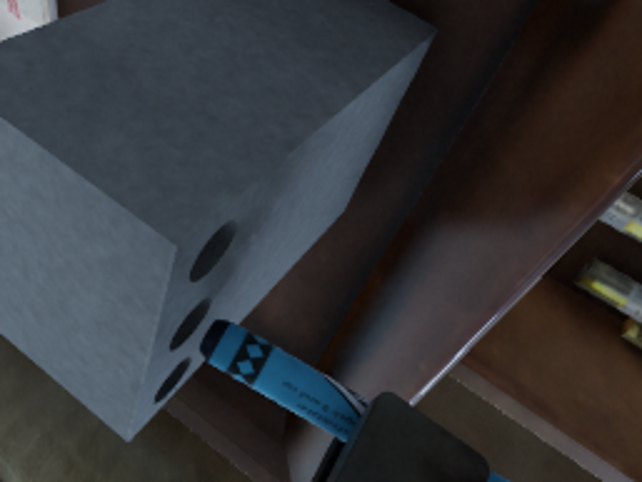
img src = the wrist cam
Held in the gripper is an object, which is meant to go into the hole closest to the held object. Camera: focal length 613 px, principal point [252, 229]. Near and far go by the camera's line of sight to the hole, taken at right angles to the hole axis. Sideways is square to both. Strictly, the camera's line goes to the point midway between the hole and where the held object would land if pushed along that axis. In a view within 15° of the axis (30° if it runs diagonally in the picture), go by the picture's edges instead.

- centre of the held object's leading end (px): [205, 333]
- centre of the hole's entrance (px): [190, 324]
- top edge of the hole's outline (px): [211, 297]
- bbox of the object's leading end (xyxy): [194, 315, 215, 350]
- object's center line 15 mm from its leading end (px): [278, 375]
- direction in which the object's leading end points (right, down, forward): [-0.87, -0.49, 0.06]
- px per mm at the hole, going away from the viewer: 1.3
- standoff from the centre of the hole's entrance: 2.5 mm
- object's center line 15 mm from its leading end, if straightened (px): [272, 385]
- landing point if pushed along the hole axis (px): [194, 324]
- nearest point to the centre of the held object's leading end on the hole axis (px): [202, 332]
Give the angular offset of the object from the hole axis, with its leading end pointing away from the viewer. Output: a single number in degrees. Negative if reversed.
-9.2
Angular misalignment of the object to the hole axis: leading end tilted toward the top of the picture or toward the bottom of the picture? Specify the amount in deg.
7.4 deg down
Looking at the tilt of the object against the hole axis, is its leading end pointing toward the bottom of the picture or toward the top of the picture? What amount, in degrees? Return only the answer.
7.4 deg down
